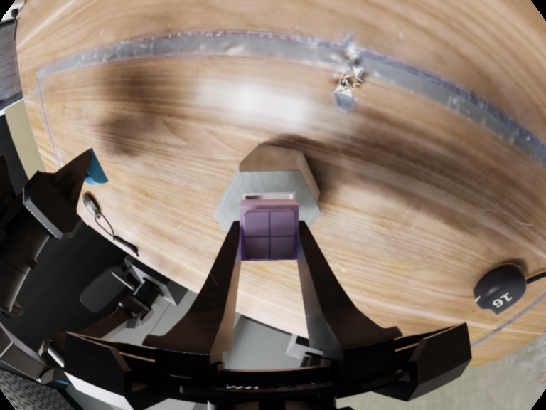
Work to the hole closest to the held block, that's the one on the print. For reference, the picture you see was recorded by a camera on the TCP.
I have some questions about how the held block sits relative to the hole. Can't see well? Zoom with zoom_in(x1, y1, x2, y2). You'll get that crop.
zoom_in(160, 100, 310, 250)
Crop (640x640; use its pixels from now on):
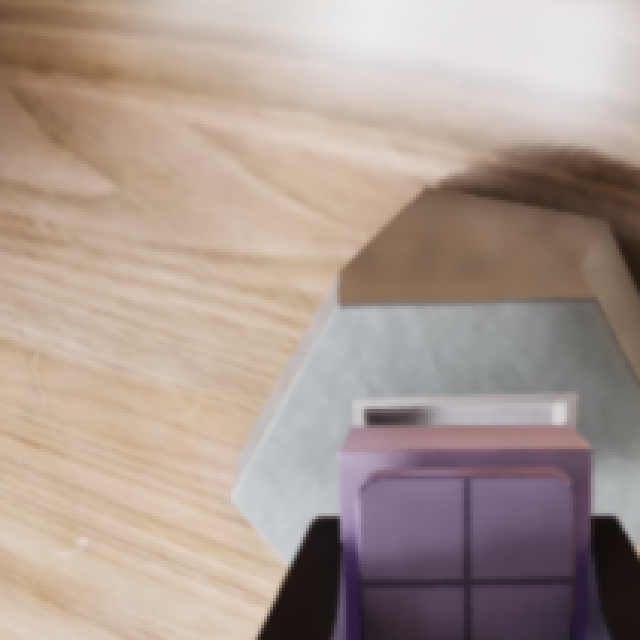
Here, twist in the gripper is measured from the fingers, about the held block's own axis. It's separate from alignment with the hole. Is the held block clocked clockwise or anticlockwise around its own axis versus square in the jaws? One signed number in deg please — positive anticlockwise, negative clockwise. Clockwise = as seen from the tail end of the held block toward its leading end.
0
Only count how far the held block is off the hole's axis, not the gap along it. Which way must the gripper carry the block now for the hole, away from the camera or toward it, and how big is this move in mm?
Away from the camera, 12 mm.
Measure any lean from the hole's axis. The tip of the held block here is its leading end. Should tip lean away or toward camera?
toward
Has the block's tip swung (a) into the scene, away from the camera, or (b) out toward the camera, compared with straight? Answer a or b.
a
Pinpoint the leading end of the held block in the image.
(461, 532)
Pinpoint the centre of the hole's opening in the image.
(464, 491)
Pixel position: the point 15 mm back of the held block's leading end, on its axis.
(465, 562)
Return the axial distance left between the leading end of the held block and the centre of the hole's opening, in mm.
28
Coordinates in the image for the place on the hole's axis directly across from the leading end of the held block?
(483, 592)
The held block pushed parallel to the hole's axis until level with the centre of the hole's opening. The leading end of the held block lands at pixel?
(445, 434)
